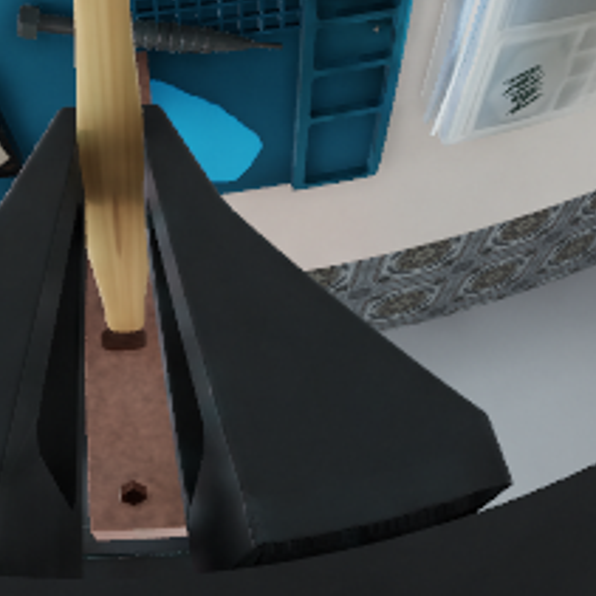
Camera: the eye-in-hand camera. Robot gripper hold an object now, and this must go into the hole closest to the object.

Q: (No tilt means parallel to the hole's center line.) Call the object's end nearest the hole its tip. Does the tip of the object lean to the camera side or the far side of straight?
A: It leans to the far side, by 7°.
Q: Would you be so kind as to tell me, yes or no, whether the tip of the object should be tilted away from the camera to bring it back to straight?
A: No
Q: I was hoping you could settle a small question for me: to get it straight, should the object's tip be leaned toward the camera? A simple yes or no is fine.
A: Yes
